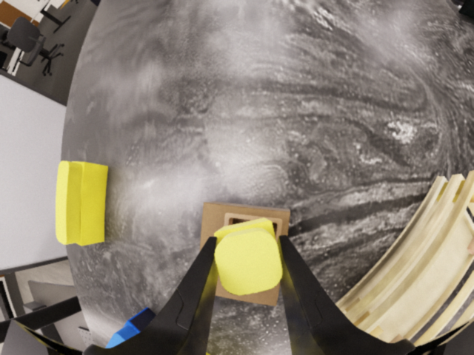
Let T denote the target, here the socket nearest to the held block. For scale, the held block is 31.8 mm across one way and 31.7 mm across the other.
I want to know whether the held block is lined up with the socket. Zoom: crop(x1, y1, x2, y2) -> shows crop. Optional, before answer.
crop(180, 180, 300, 300)
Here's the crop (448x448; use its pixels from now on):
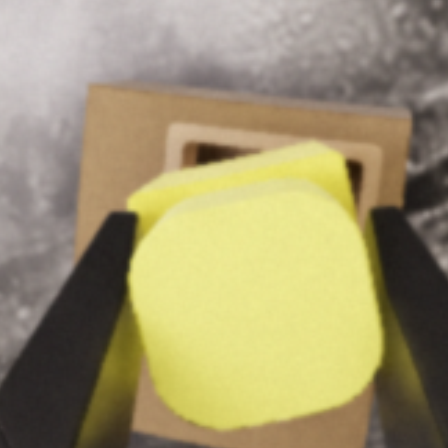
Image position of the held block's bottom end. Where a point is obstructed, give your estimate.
[256, 237]
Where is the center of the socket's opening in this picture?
[262, 239]
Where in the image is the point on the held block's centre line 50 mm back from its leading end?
[257, 299]
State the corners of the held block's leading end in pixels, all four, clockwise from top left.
[157, 174], [319, 139], [354, 296], [193, 330]
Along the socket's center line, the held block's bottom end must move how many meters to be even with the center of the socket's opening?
0.006 m
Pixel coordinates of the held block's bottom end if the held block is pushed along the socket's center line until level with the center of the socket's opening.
[262, 230]
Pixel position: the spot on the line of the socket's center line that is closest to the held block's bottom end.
[257, 247]
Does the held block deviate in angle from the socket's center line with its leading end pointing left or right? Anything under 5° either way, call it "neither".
left
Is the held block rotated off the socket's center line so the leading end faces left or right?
left
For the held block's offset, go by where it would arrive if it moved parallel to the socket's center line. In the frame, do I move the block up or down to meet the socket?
down
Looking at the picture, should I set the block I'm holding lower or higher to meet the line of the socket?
lower
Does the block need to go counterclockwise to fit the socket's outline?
No
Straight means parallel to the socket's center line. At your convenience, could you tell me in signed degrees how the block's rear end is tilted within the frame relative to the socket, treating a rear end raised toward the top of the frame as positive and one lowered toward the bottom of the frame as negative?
+4°
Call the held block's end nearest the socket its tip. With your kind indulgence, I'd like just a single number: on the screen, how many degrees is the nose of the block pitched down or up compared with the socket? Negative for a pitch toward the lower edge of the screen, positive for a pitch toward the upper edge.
-4°
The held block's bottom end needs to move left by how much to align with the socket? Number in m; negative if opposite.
0.000
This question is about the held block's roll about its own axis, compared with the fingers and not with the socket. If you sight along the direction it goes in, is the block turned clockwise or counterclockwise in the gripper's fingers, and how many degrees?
Counterclockwise, 11 degrees
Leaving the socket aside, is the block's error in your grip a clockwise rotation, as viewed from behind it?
No
